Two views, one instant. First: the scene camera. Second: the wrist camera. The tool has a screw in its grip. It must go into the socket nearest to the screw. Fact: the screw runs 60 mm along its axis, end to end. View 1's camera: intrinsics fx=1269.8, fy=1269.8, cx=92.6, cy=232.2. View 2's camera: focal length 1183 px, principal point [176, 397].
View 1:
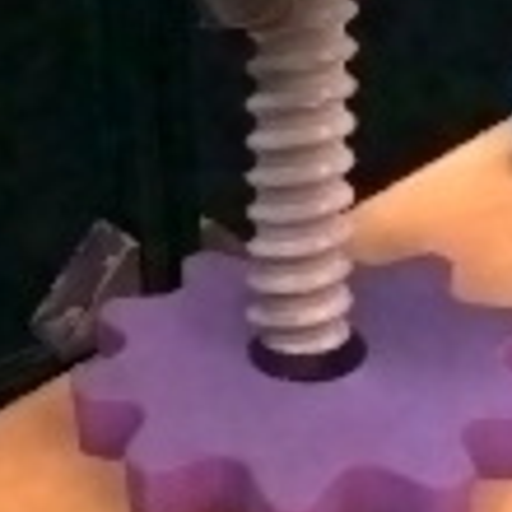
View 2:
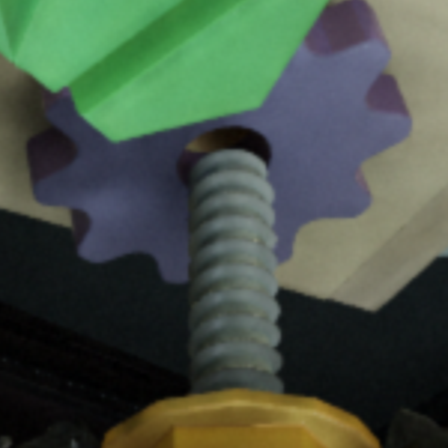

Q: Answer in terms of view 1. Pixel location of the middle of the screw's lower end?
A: [302, 336]
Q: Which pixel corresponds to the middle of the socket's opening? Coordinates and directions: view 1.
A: [306, 348]
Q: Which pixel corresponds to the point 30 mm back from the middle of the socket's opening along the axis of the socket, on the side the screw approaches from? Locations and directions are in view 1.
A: [300, 103]
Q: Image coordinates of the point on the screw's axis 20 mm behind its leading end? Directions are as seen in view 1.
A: [304, 164]
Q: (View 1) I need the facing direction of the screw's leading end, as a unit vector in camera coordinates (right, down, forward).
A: [0.04, 0.95, 0.30]
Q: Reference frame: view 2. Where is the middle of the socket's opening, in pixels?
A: [224, 162]
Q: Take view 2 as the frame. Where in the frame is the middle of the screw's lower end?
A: [228, 173]
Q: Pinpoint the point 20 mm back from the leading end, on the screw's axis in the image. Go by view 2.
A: [230, 286]
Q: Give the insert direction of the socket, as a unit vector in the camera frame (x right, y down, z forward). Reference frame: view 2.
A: [-0.18, -0.83, 0.53]
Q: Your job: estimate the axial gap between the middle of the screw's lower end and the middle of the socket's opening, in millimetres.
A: 2
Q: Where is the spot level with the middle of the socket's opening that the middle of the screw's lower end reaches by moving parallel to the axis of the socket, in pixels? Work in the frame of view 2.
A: [225, 164]
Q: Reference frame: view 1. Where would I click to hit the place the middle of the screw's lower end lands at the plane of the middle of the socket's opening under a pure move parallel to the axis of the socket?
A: [302, 349]
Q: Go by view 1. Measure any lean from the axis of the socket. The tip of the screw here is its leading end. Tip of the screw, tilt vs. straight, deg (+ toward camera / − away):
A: 10.6°
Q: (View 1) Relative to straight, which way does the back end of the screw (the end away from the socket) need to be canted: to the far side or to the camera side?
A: Camera side
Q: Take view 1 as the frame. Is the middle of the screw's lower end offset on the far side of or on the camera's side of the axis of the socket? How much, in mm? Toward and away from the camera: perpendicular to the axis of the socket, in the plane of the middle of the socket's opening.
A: 0 mm
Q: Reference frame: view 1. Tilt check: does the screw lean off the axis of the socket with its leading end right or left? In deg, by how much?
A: 2.1° left
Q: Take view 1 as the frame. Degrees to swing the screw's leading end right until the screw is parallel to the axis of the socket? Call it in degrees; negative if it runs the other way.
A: 2.1
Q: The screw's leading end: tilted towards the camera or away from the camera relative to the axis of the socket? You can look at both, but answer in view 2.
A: away
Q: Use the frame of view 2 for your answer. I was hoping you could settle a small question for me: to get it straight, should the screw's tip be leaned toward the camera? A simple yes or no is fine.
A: Yes
